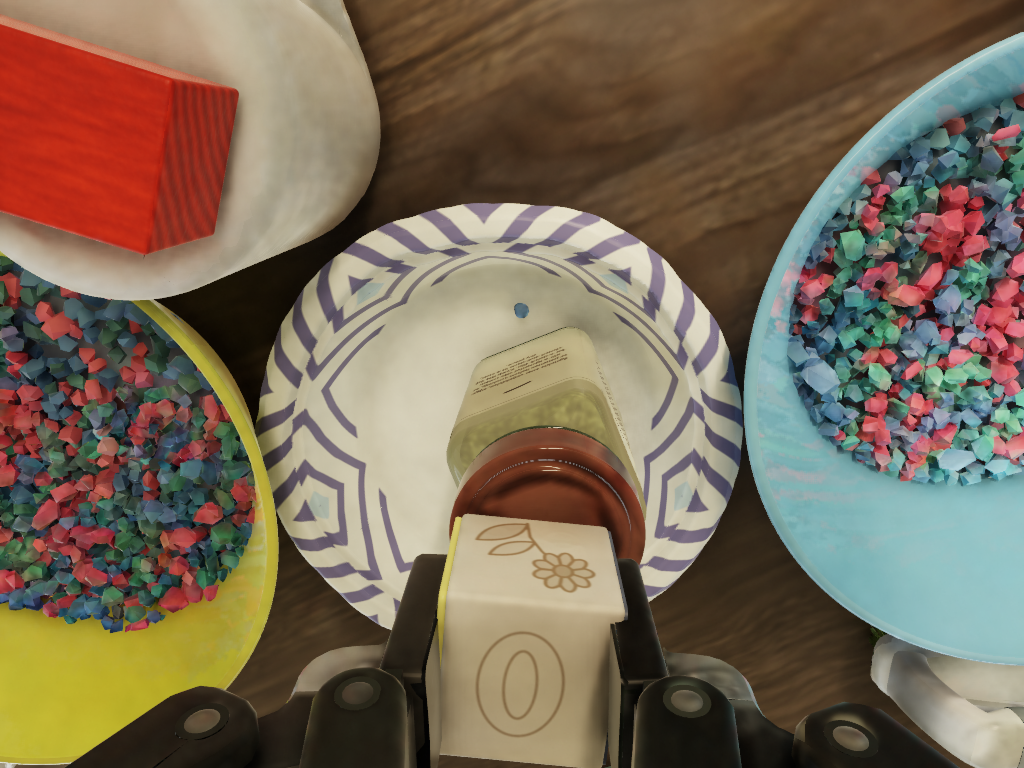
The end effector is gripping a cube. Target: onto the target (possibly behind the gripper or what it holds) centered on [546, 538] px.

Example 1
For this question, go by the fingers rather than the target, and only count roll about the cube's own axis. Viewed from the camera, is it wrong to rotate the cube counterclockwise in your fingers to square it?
No
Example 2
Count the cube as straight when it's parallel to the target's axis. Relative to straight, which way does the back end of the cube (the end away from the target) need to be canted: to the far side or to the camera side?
Far side
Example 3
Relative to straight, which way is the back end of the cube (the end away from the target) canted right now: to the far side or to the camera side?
Camera side
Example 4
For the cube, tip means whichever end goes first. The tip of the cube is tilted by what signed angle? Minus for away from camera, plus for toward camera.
-2°
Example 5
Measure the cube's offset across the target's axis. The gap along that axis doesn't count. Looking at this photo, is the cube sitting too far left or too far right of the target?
It's sitting too far left.
